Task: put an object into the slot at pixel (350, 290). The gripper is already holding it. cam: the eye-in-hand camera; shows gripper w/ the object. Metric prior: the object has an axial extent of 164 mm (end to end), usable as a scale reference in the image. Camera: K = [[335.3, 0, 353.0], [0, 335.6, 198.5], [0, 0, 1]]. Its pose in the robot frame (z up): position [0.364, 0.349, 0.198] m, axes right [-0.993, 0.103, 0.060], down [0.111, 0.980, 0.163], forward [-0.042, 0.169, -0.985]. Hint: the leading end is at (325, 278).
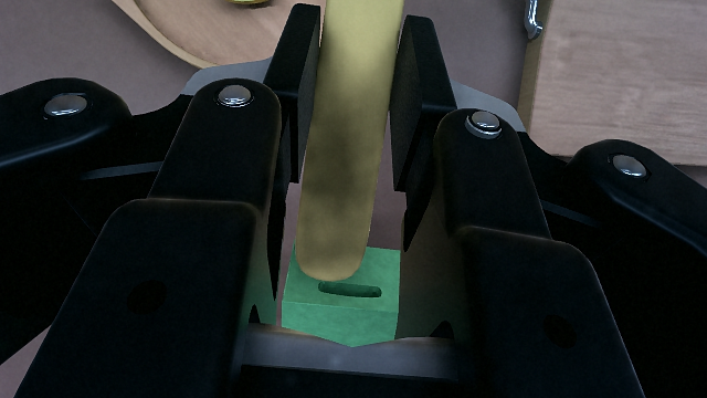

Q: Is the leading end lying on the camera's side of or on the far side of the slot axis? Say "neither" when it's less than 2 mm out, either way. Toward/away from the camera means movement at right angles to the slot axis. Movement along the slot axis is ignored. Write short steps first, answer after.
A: Leading end at (325, 278), slot at (350, 290)
Gap along the axis ≈ 8.9 mm
Pushed straight in, it lands at (323, 292)
Its miss has a component of 7.6 px towards the camera
Scale that way ≈ 2.2 px/mm
Offset = 7.6 / 2.2 = 3.5 mm
Answer: Camera's side

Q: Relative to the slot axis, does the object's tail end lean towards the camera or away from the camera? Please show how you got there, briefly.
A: If it were straight, the object would be seen about 36° from end-on
It's seen about 42° from end-on
Its tail end leans 42 - 36 = 6° away from the camera, so its leading end points towards the camera
Answer: Away

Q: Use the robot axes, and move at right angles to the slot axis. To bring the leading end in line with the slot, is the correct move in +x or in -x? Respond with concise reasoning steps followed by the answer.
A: Move right ≈ 10.0 mm, along [-0.95, 0.30, 0.10]
Move away from the camera ≈ 3.5 mm, along [-0.24, -0.48, -0.85]
x: 10.0 × -0.95 + 3.5 × -0.24 = -10.3 mm
Answer: -x

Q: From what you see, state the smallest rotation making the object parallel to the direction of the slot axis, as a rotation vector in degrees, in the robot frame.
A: [-6, 1, 0]

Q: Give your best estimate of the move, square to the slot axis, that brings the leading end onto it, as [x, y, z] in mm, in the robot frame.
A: [-10.3, 1.3, -2.0]
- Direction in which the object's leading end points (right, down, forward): [-0.15, 0.81, 0.57]
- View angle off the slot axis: 35 degrees
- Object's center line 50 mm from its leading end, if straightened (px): (343, 170)
